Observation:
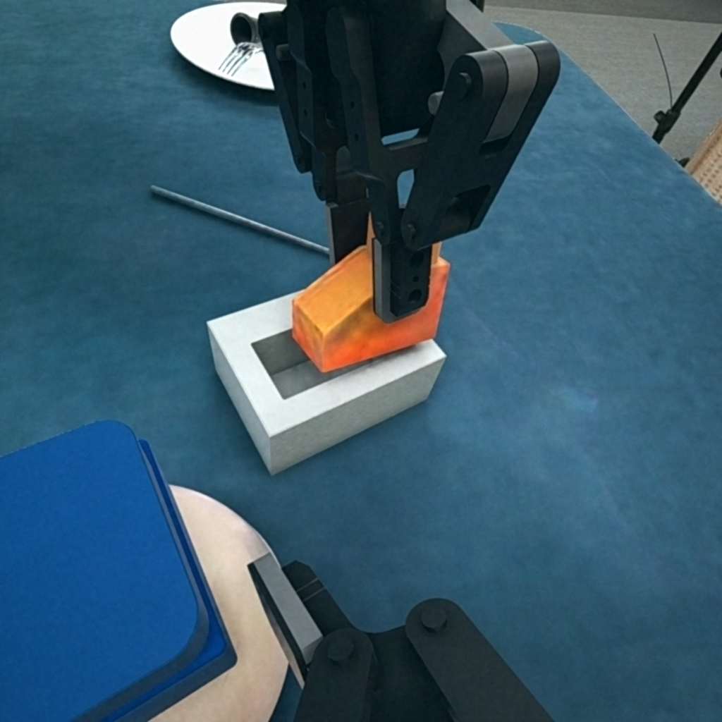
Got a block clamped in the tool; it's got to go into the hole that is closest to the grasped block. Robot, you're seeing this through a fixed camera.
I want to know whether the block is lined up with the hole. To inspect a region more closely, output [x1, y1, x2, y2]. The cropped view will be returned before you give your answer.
[160, 160, 540, 540]
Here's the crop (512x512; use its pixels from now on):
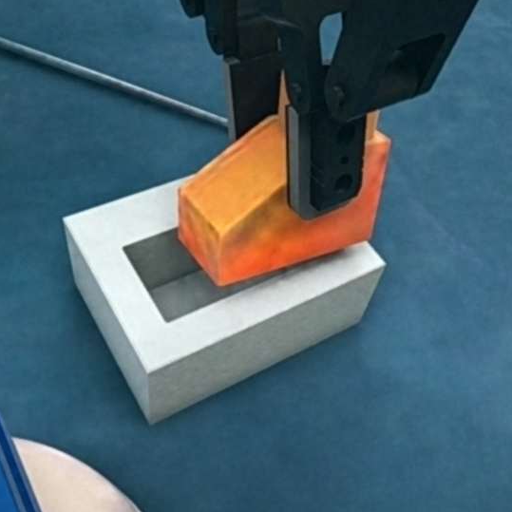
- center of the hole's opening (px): (228, 250)
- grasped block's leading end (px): (276, 238)
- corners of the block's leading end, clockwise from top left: (177, 236), (322, 198), (371, 239), (218, 286)
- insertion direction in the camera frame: [-0.13, 0.59, 0.80]
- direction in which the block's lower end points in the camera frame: [-0.07, 0.79, 0.61]
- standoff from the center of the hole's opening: 9 mm
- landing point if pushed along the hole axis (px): (272, 253)
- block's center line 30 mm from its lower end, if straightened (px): (289, 178)

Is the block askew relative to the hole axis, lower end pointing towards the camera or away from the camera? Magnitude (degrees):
towards, 15°

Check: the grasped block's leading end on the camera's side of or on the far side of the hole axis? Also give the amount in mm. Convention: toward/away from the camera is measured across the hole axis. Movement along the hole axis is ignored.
far side, 2 mm

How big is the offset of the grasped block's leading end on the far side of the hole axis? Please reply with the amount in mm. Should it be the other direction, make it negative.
2

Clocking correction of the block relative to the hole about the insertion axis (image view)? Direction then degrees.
CCW 2 deg

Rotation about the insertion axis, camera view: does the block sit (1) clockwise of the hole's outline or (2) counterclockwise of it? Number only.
1

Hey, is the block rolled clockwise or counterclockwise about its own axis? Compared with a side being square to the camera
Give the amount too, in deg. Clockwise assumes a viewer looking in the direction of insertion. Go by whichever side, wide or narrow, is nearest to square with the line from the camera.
counterclockwise, 35°

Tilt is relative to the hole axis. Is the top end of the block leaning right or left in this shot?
Left.

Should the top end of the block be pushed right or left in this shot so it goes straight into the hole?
Right.
